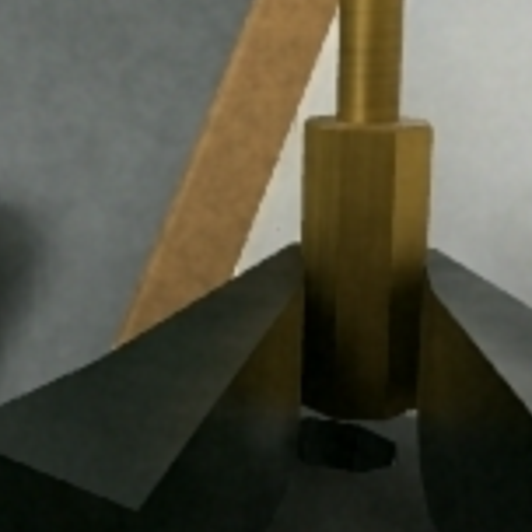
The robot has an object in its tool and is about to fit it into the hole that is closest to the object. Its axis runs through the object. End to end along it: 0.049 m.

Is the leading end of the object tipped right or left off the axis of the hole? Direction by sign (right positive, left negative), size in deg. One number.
7

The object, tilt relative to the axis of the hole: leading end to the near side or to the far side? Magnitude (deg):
far side, 3°
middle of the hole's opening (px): [334, 443]
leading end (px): [358, 398]
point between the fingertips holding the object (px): [361, 305]
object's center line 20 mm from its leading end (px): [365, 203]
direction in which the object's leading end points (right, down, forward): [-0.02, 0.97, 0.23]
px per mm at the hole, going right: 9.8
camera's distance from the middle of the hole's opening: 10.9 cm
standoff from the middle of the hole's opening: 5.2 mm
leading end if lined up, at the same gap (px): [342, 395]
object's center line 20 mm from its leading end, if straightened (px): [392, 204]
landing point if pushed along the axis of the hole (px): [350, 447]
